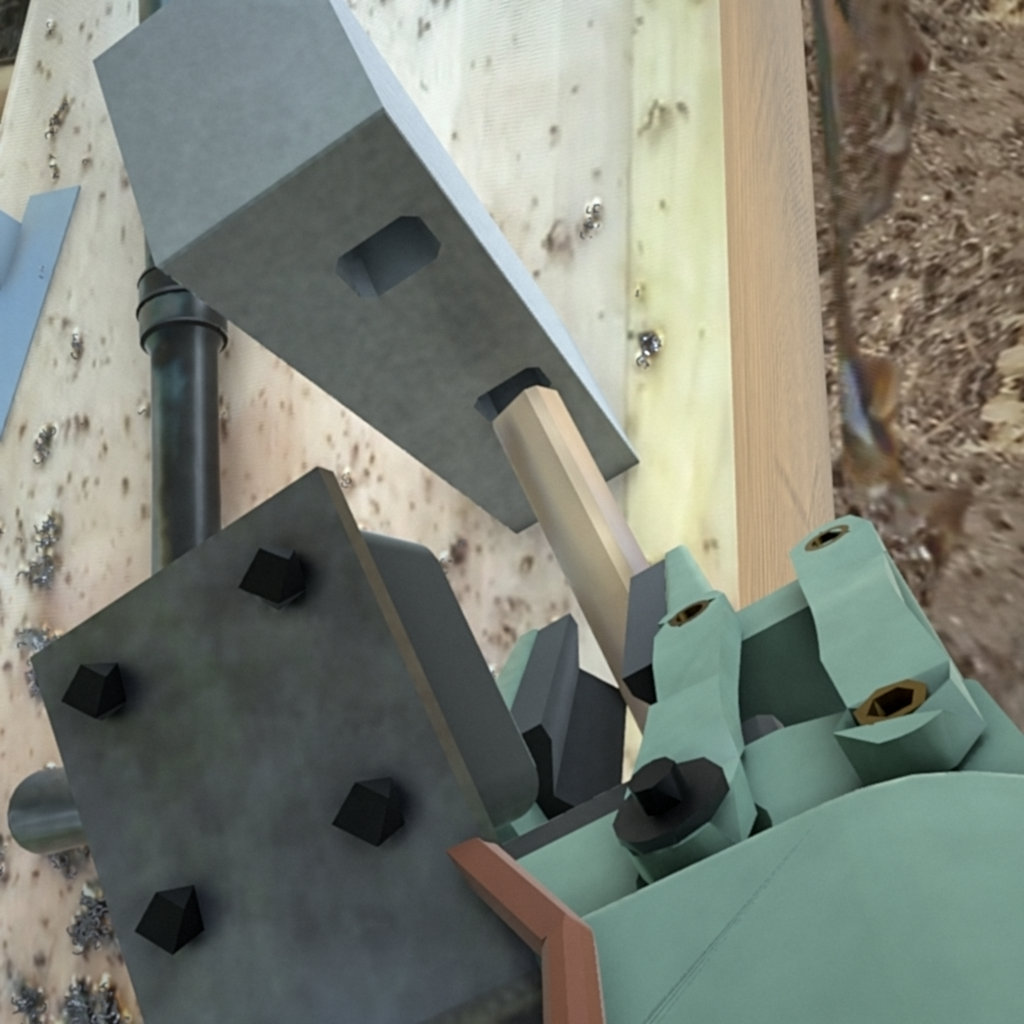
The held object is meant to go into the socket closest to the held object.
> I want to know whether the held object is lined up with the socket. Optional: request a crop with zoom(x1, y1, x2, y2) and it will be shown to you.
zoom(320, 210, 700, 590)
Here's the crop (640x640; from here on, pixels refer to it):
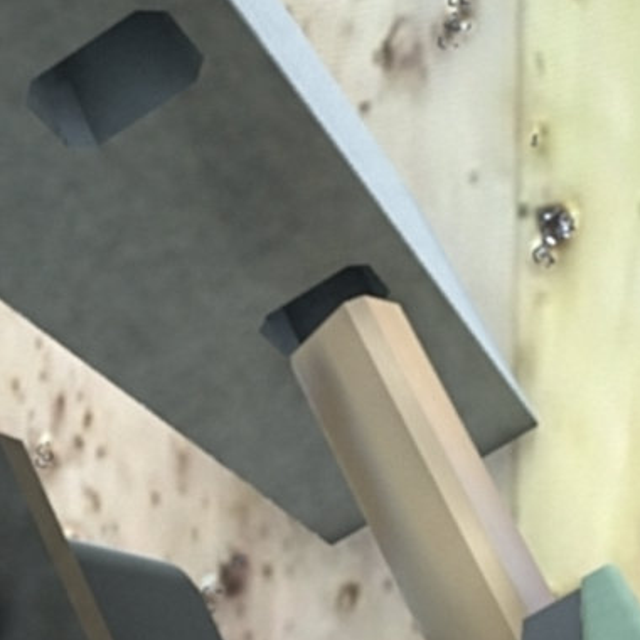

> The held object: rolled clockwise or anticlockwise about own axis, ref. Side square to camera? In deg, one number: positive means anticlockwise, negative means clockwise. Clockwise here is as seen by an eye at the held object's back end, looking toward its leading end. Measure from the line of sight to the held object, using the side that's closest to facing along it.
32

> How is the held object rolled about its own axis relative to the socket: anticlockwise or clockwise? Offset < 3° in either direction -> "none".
Anticlockwise

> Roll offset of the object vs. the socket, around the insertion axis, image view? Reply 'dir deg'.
ccw 23

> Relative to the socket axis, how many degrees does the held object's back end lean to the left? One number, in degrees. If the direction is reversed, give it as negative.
0

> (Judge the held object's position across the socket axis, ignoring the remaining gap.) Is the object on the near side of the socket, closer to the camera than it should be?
Yes

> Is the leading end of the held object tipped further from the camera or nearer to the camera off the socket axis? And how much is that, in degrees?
0°

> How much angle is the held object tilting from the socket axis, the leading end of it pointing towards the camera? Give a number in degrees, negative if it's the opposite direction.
0
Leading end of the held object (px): (344, 336)
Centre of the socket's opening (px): (325, 310)
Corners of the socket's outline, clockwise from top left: (251, 324), (362, 256), (395, 298), (290, 361)
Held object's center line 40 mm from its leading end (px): (473, 588)
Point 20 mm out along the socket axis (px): (382, 427)
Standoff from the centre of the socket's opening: 7.2 mm
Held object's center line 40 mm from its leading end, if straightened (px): (471, 589)
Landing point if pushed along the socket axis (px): (324, 295)
